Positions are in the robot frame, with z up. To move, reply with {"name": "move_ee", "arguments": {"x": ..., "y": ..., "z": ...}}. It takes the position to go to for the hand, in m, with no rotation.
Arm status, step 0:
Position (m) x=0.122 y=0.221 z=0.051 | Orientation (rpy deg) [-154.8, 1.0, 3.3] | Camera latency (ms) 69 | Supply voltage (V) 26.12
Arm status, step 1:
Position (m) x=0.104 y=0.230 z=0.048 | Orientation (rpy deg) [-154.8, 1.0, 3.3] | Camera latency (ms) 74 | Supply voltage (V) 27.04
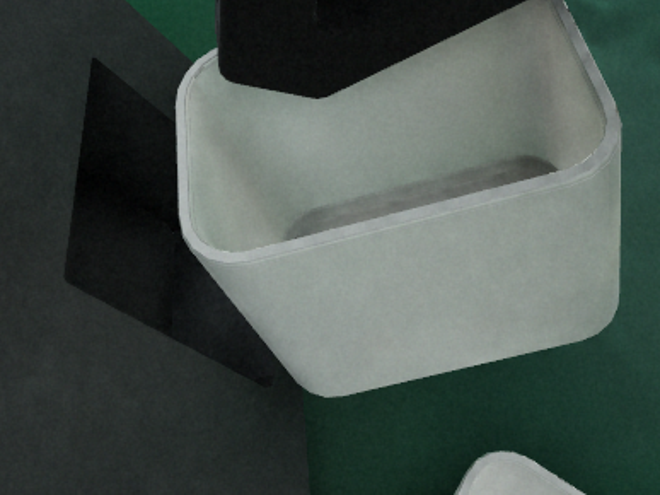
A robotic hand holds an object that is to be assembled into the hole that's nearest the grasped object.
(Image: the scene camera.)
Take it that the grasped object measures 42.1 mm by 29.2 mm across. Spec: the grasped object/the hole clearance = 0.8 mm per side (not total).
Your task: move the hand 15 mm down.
{"name": "move_ee", "arguments": {"x": 0.104, "y": 0.230, "z": 0.033}}
